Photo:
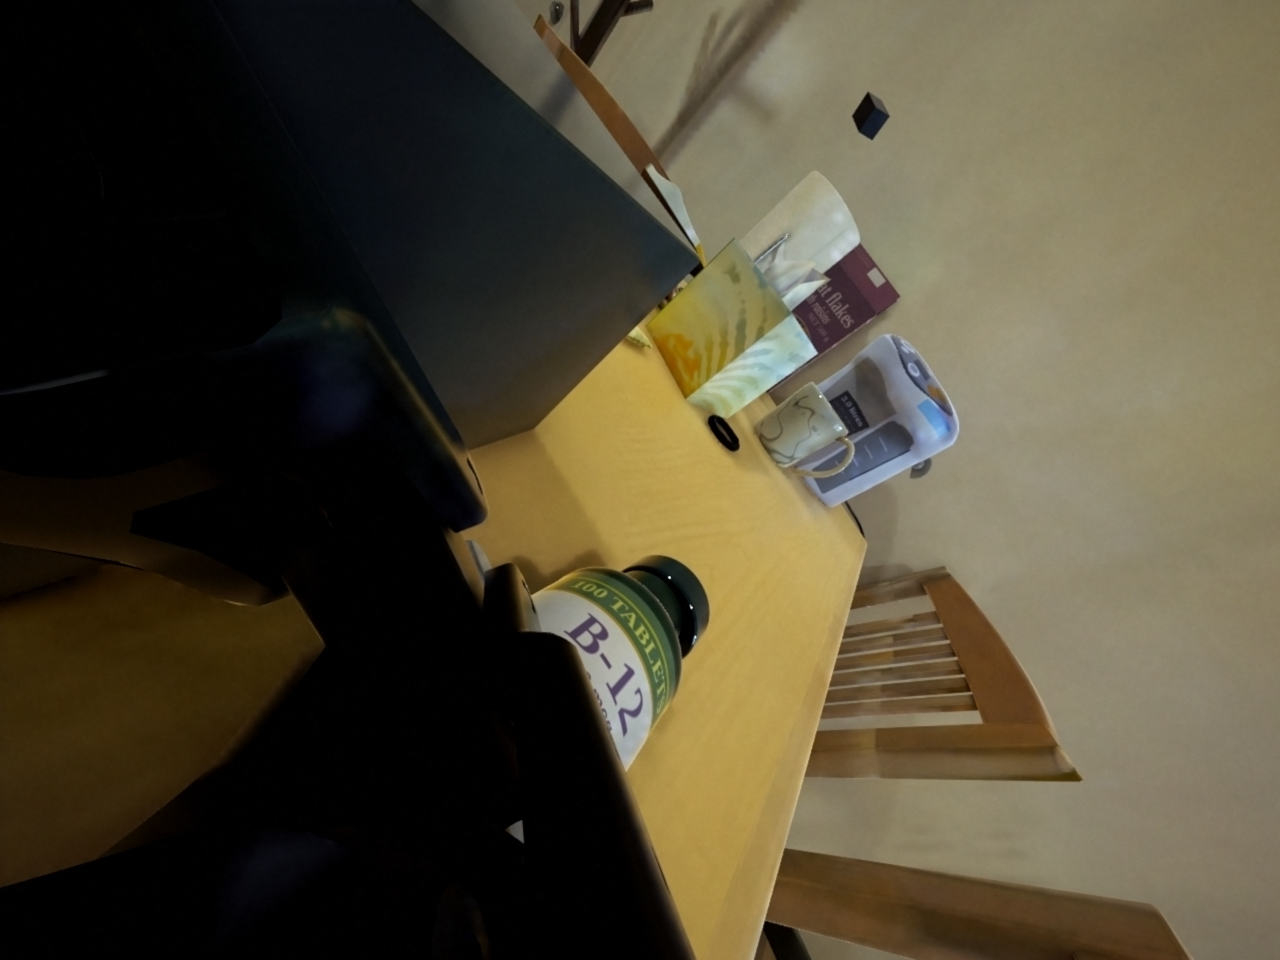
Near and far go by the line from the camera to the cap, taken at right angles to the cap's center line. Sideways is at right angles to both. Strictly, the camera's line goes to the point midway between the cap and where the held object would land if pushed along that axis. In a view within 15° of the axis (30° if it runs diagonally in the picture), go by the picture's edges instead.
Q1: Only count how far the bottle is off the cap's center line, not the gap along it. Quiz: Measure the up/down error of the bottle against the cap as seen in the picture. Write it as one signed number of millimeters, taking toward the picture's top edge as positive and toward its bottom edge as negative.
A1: +3 mm

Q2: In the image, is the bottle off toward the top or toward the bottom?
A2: Top
